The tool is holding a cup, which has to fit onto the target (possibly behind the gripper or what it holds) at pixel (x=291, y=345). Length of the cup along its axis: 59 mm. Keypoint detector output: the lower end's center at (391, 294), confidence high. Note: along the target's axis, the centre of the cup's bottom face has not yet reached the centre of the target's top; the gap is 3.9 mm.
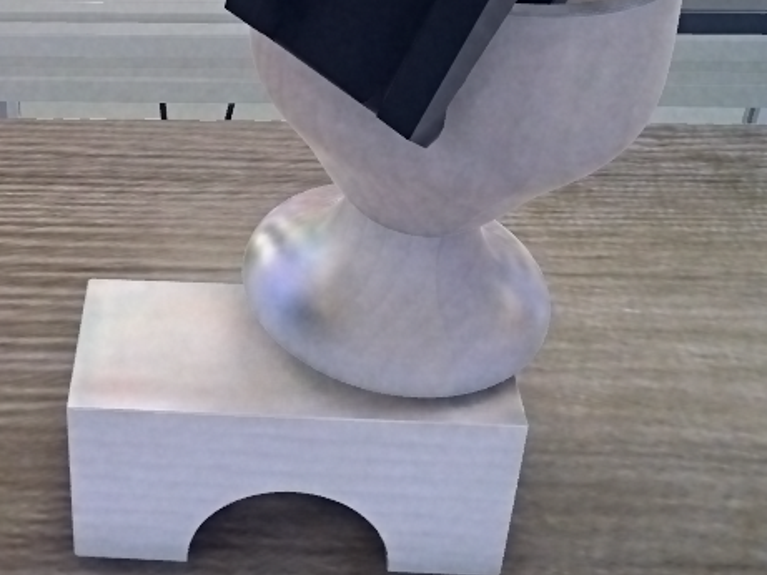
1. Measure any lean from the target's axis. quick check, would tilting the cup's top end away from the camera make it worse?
no

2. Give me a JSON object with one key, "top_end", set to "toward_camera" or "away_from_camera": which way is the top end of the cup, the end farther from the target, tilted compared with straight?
{"top_end": "toward_camera"}

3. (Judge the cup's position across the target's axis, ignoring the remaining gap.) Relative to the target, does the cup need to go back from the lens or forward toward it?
Forward toward the lens, 9 mm.

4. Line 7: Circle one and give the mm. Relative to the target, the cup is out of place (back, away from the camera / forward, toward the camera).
Back, away from the camera, 9 mm

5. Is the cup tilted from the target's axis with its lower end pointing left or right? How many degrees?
5° left

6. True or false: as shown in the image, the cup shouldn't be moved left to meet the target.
False

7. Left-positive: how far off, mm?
-13 mm
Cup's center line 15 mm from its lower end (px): (411, 212)
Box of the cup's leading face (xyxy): [241, 204, 544, 402]
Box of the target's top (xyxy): [64, 276, 531, 426]
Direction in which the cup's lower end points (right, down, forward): [-0.06, 0.80, 0.60]
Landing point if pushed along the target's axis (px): (388, 316)
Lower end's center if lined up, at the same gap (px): (293, 323)
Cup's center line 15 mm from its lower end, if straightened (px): (401, 207)
